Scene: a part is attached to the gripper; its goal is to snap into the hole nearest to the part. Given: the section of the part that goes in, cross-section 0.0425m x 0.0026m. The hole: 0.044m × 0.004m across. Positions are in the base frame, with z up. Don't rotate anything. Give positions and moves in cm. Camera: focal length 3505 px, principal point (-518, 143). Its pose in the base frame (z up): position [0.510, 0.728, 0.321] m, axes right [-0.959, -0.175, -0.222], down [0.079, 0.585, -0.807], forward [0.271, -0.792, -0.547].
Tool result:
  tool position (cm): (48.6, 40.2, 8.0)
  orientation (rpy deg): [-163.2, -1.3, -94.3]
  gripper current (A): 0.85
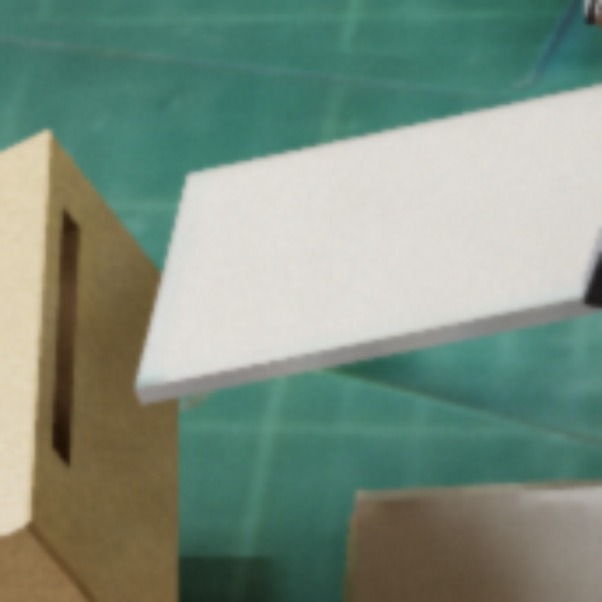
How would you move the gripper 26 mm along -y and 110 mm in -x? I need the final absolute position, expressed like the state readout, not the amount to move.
(37.6, 37.6, 8.0)

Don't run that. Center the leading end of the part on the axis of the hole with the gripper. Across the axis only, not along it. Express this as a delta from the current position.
(0.1, 0.5, 0.2)
